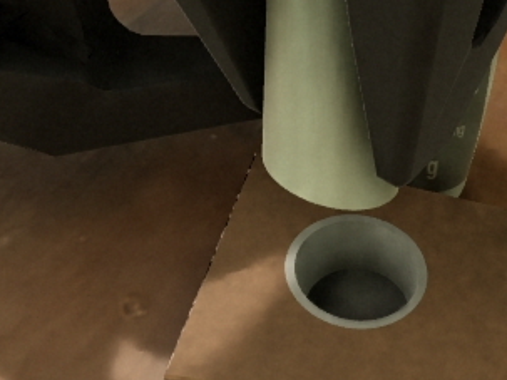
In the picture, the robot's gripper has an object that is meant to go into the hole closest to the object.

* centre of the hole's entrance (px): (358, 268)
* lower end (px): (334, 170)
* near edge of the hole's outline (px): (360, 320)
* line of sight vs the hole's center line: 38 degrees
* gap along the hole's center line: 23.6 mm
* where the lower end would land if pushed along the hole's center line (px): (339, 278)
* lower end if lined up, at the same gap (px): (360, 159)

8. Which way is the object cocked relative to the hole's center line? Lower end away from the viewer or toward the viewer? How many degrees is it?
toward, 11 degrees

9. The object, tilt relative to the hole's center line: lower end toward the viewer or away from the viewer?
toward

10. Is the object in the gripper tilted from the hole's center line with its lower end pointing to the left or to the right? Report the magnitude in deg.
left, 7 degrees

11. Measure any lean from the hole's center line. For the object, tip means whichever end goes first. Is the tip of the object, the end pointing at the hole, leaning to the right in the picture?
No

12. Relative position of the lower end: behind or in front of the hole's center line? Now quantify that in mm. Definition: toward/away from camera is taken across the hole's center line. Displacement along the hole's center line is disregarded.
in front, 2.6 mm

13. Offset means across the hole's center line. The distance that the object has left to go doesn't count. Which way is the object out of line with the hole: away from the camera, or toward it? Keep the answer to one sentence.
It is out of line toward the camera.

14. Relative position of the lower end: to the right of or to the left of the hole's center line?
left

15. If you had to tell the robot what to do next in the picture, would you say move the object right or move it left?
I'd say move it right.
